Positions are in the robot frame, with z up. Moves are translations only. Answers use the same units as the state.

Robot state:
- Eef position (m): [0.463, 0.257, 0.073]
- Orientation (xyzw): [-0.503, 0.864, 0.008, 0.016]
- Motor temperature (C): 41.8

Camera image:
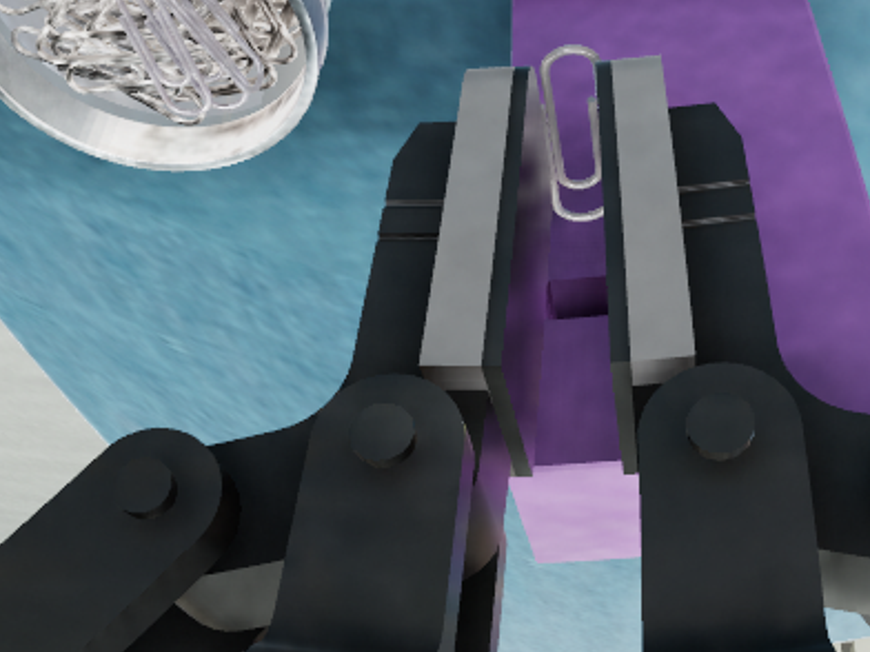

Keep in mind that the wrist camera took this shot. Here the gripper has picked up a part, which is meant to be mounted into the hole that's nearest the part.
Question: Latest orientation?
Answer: [-0.503, 0.864, 0.008, 0.016]
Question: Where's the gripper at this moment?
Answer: [0.463, 0.257, 0.073]
